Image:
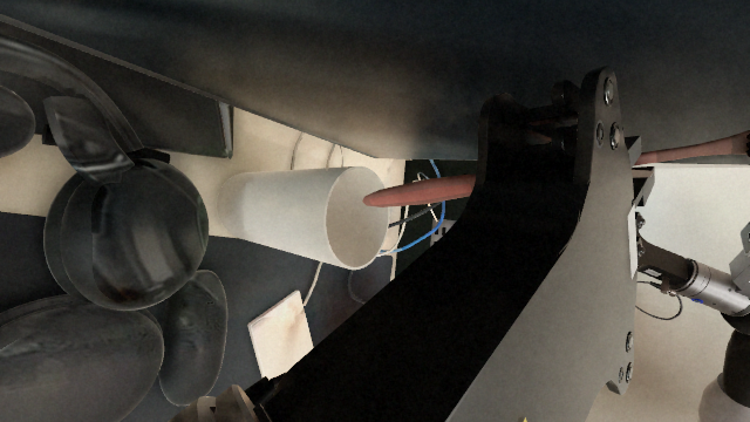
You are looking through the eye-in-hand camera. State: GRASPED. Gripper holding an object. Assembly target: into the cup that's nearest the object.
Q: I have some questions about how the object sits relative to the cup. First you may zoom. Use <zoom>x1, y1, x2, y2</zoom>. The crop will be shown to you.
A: <zoom>200, 100, 490, 390</zoom>
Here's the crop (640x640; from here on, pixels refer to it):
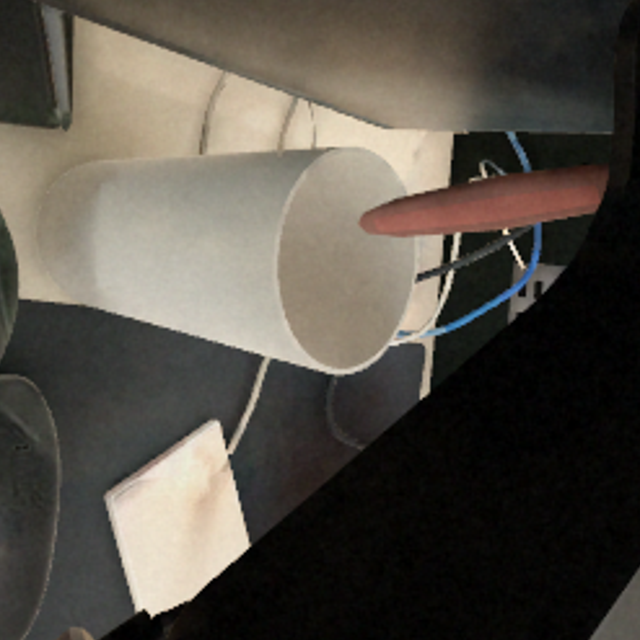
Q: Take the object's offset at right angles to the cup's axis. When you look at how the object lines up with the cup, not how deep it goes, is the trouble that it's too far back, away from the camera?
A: No
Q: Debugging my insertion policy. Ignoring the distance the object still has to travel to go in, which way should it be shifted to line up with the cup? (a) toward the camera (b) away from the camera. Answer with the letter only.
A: b
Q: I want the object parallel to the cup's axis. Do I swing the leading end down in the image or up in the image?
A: up
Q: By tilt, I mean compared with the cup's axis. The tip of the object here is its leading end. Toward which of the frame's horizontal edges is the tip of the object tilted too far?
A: Toward the bottom edge
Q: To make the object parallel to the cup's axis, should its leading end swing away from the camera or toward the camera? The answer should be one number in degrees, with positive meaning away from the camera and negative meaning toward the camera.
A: 0
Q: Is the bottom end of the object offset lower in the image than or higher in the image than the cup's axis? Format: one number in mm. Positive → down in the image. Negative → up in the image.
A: -11.8
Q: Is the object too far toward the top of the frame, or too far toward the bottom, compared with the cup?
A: Too far toward the top
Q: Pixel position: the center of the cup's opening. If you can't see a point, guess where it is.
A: [354, 261]
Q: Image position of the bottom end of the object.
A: [360, 223]
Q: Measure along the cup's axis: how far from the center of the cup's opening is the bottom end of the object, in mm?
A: 12.9 mm
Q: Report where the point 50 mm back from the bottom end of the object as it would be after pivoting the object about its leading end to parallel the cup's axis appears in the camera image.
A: [515, 232]
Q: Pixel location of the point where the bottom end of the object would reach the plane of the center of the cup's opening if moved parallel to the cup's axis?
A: [327, 221]
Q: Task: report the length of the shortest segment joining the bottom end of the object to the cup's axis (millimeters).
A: 19.2 mm
